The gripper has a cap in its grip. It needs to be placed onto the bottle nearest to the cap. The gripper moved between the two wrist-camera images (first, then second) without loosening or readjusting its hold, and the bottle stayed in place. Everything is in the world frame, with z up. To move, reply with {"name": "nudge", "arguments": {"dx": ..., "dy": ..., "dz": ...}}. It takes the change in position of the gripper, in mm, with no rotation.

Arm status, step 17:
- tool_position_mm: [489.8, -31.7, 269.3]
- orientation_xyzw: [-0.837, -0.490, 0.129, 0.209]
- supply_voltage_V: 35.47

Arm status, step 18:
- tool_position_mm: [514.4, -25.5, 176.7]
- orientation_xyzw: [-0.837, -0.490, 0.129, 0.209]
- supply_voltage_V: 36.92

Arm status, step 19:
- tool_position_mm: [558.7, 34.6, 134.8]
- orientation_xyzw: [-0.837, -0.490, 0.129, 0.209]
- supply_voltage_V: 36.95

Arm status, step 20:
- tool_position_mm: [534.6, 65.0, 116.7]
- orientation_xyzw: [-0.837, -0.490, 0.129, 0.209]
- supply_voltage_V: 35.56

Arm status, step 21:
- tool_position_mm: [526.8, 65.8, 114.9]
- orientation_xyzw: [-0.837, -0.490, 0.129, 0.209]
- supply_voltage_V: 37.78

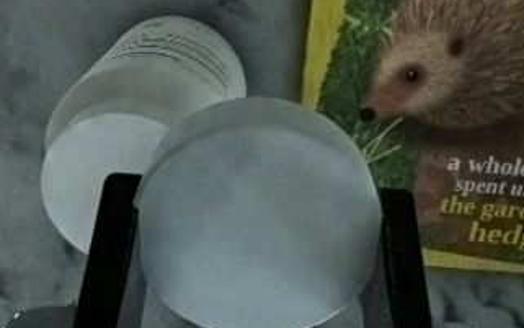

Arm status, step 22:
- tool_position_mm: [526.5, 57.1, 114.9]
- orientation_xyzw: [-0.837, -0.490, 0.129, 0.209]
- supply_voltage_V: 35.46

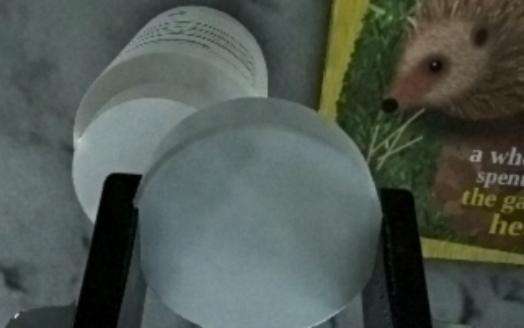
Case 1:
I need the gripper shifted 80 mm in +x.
{"name": "nudge", "arguments": {"dx": 80.0, "dy": 0.0, "dz": 0.0}}
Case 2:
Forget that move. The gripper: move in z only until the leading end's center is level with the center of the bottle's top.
{"name": "nudge", "arguments": {"dx": 0.0, "dy": 0.0, "dz": -21.9}}
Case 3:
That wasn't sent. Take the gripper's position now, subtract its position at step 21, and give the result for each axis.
[-0.3, -8.7, 0.0]
